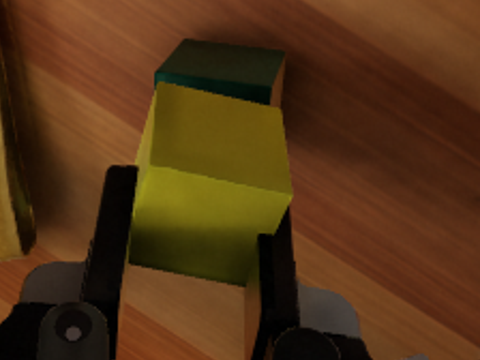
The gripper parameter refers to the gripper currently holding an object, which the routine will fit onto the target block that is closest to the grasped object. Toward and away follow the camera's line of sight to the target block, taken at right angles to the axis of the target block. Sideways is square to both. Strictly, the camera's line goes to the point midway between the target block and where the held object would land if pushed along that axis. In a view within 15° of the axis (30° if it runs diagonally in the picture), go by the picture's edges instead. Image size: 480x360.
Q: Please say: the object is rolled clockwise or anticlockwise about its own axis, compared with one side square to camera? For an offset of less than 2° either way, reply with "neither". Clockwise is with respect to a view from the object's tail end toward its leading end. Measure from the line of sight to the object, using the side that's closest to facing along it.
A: Clockwise
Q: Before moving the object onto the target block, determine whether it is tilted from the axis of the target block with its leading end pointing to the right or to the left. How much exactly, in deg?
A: Left, 17°
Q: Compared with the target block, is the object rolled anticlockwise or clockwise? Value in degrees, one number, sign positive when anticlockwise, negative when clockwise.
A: -13
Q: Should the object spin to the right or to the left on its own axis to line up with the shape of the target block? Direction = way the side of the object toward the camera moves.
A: Left
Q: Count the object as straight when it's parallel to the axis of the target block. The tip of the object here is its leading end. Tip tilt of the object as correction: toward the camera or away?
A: As correction, the tip should be tilted 7° away from the camera.
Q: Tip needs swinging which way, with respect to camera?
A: Away from the camera.
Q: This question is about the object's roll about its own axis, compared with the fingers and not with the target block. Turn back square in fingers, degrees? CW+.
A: -9°
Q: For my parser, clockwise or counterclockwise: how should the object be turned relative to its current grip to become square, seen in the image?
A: counterclockwise
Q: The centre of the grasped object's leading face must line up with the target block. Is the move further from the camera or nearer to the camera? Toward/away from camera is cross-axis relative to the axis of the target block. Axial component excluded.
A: Further
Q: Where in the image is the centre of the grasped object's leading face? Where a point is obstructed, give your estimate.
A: (203, 141)
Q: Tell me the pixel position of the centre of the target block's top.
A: (208, 133)
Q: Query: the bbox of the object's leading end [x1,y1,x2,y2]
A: [131, 79, 282, 197]
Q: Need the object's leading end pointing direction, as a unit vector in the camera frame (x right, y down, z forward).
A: [0.05, -0.58, 0.81]
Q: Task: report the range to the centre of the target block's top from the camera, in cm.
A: 17.7 cm
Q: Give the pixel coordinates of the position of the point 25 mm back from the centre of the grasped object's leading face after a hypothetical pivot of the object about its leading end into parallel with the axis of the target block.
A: (176, 192)
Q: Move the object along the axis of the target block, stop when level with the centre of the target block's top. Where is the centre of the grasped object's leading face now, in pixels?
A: (210, 128)
